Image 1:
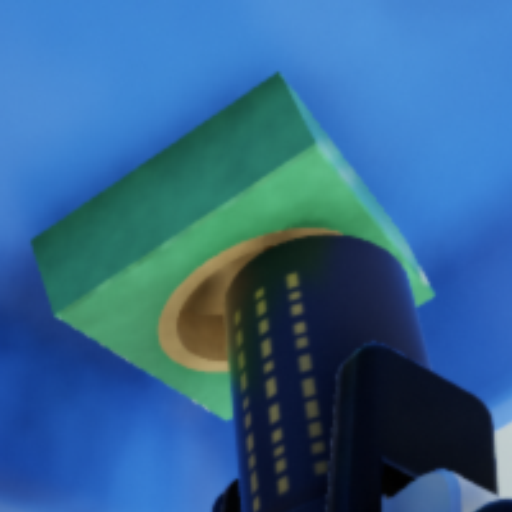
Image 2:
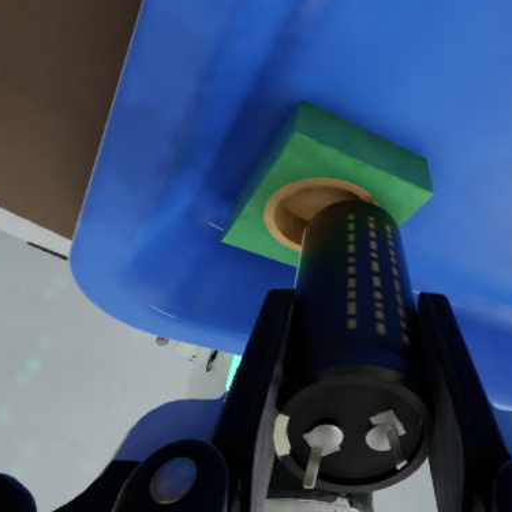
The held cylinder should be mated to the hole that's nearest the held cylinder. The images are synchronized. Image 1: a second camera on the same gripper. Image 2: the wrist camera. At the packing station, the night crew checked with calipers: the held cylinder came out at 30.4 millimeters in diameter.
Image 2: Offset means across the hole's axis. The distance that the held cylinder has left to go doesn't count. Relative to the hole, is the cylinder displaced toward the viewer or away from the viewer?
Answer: Away from the viewer
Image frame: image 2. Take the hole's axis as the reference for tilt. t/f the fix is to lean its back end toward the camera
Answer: false
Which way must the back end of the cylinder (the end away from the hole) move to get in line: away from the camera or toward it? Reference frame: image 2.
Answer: Away from the camera
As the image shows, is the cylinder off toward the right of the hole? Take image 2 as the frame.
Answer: Yes
